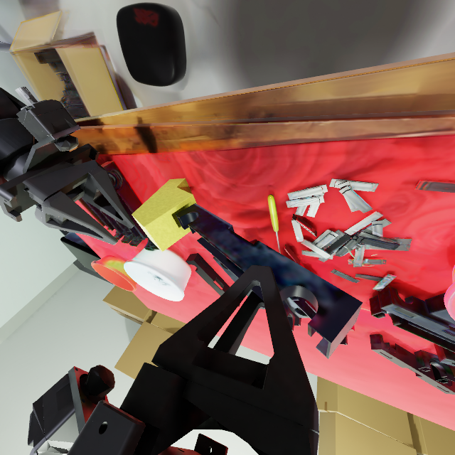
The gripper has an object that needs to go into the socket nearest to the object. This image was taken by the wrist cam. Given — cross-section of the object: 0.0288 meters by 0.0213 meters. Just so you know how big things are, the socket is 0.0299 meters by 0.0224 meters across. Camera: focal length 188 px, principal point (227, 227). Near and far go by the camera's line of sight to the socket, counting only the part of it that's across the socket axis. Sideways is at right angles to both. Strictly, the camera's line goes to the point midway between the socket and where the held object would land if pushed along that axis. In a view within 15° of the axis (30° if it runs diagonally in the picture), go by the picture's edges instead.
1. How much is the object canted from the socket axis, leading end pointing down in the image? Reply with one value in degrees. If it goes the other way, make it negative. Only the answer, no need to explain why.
-3

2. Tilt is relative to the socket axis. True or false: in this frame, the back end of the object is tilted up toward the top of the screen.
False

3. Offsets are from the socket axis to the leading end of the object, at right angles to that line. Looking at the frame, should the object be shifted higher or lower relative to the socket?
Lower

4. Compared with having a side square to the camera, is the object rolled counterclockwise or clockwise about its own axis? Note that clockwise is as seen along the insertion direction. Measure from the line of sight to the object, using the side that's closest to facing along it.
Clockwise

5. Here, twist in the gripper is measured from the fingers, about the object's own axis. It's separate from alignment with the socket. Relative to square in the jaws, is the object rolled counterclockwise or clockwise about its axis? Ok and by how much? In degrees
1 degree clockwise

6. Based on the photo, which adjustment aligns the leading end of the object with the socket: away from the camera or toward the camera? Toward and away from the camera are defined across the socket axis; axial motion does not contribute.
Toward

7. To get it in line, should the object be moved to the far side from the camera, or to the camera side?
To the camera side, 3.4 mm.

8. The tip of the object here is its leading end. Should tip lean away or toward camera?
toward

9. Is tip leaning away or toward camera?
away
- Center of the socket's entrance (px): (184, 214)
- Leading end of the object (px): (188, 215)
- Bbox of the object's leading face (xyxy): [175, 202, 200, 227]
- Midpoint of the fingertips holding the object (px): (263, 276)
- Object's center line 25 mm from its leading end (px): (197, 222)
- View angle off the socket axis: 35 degrees
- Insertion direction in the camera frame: [-0.65, -0.35, 0.68]
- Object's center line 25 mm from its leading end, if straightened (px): (199, 221)
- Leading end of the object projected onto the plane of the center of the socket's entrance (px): (187, 214)
